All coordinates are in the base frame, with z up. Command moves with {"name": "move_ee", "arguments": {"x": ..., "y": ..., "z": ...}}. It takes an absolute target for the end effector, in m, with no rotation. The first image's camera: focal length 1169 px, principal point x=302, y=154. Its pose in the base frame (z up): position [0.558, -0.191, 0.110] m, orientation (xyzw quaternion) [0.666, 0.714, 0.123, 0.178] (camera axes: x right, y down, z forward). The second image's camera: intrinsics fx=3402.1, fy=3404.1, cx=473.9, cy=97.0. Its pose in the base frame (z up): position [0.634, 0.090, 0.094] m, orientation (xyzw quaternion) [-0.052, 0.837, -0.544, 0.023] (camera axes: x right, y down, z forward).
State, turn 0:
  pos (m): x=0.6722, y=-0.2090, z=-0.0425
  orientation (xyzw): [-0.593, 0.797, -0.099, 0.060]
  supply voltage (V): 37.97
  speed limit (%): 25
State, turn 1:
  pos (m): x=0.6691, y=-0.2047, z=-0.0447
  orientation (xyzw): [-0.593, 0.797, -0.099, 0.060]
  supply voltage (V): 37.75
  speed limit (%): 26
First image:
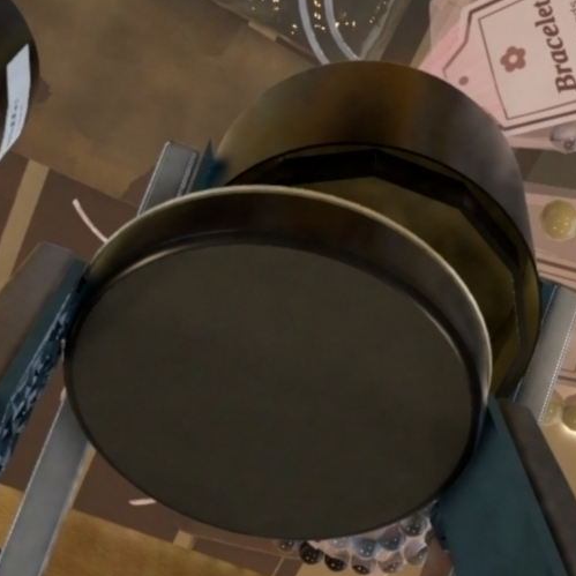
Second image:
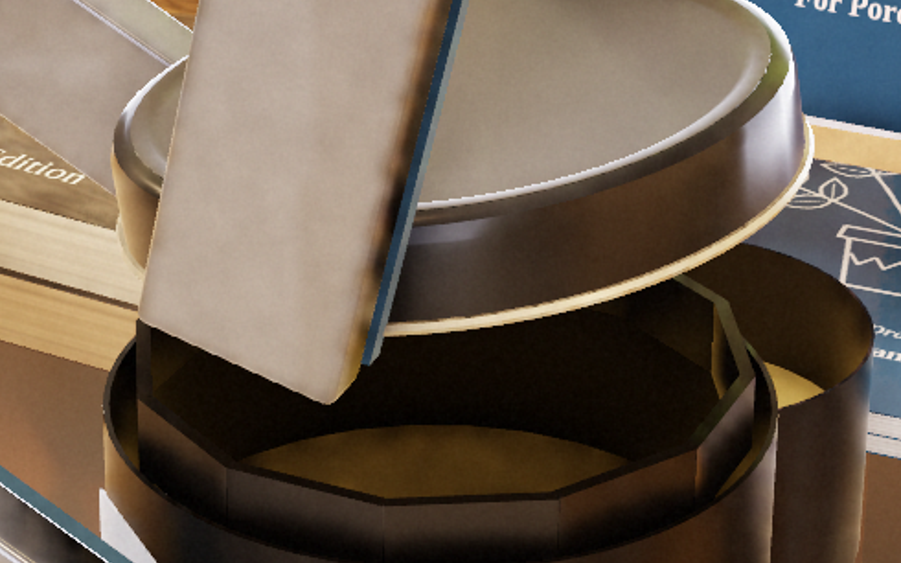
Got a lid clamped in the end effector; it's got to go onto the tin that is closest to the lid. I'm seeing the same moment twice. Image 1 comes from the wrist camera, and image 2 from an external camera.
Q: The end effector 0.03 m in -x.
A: {"name": "move_ee", "arguments": {"x": 0.6391, "y": -0.2047, "z": -0.0447}}
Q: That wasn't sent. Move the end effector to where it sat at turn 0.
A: {"name": "move_ee", "arguments": {"x": 0.6722, "y": -0.2090, "z": -0.0425}}
